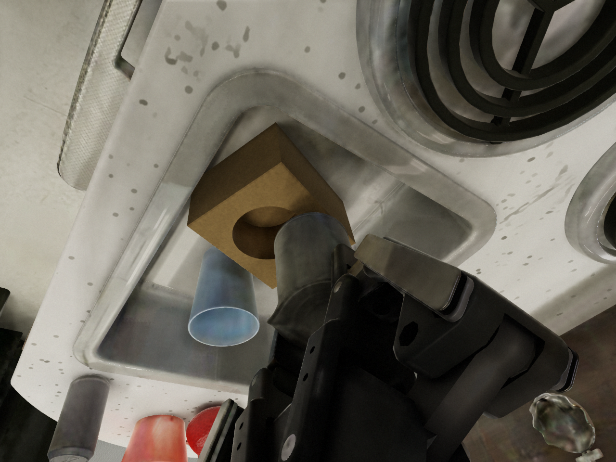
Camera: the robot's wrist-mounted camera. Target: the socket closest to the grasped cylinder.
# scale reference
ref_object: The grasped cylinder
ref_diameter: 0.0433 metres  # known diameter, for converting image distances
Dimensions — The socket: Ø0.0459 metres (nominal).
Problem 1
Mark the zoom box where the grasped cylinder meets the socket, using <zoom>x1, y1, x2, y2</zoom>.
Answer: <zoom>180, 130, 470, 420</zoom>
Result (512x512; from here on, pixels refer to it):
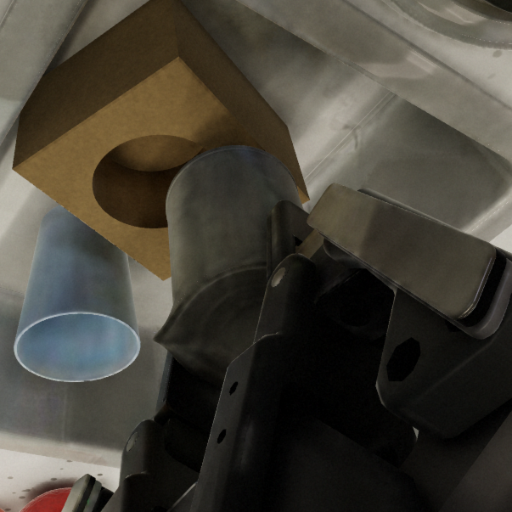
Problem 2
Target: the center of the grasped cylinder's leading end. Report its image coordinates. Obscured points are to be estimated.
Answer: [232, 204]
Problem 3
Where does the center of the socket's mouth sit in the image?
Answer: [157, 184]
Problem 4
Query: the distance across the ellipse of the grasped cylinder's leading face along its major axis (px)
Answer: 133 px
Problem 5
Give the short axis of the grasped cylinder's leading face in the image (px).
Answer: 112 px
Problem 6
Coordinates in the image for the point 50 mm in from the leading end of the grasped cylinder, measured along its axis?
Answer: [252, 304]
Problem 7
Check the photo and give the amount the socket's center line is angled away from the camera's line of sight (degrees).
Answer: 44°
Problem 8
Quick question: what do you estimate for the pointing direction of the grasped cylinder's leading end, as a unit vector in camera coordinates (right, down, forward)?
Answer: [-0.10, -0.49, 0.86]
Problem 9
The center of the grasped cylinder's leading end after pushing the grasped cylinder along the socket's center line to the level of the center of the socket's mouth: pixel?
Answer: [223, 157]
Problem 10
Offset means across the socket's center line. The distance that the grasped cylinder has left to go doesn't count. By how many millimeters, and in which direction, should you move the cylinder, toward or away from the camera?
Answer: 8.6 mm away from the camera
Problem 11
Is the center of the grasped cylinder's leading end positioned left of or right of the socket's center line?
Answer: right
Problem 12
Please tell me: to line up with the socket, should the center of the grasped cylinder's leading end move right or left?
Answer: left
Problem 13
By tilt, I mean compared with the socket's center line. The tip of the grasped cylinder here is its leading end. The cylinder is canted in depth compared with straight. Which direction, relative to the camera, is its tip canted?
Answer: Away from the camera
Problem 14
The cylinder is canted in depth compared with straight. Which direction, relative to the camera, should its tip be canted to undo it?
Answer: Toward the camera
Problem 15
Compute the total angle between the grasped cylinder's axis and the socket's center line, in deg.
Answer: 14°
